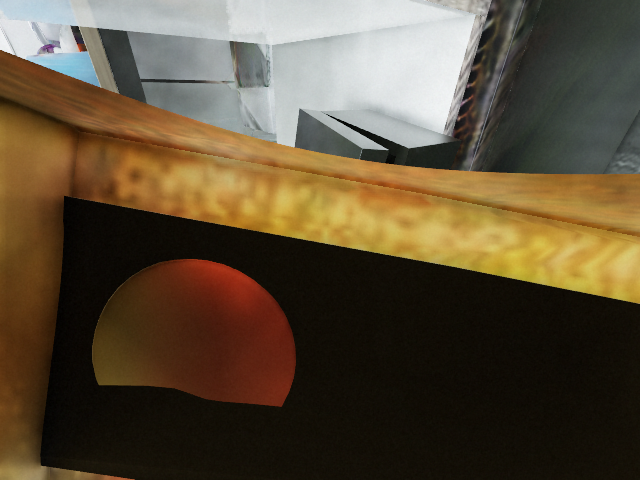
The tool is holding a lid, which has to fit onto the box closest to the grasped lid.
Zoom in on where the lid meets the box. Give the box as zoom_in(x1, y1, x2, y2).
zoom_in(160, 50, 480, 370)
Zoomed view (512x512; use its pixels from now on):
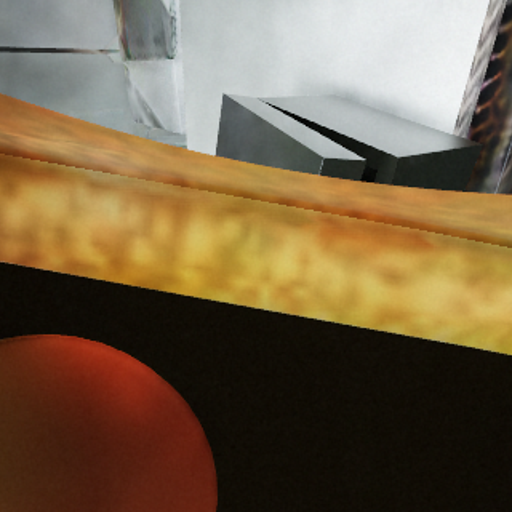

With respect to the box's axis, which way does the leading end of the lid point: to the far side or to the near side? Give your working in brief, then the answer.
If it were straight, the lid would be seen about 55° from end-on
It's seen about 60° from end-on
Its back end leans 60 - 55 = 5° to the far side, so its leading end points to the near side
Final answer: near side

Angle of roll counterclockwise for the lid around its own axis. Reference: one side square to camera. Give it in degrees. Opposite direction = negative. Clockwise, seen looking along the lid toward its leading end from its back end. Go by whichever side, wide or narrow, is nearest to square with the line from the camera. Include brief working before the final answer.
Across its leading end, its midline runs from (259, 302) to (300, 122)
Square to the camera, that would run from (278, 319) to (275, 121)
So it's rolled about 27° clockwise
Final answer: -27

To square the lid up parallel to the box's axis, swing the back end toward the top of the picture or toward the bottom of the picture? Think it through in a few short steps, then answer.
Leading end at (277, 224)
10 mm back along its center line: (259, 225)
If it were straight, that would be at (261, 228)
The difference has a component of 3.5 px toward the top of the picture
At about 2.02 px/mm, that's 3.5 / 2.02 = 1.7 mm
Its back end leans asin(1.7 / 10) = 10° that way, so its leading end points toward the bottom of the picture
Final answer: down

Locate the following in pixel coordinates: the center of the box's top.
(298, 222)

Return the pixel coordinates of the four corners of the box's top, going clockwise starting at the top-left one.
(254, 96), (400, 156), (342, 348), (241, 258)

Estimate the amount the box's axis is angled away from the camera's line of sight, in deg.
52°

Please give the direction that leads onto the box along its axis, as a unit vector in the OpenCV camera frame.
[0.83, -0.28, 0.49]

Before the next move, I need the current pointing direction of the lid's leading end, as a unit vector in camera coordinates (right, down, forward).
[0.89, -0.11, 0.44]

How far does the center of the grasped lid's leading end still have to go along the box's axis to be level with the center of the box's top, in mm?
13.2 mm

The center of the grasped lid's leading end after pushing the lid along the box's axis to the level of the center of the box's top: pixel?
(297, 220)

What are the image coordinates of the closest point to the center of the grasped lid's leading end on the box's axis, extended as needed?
(278, 226)
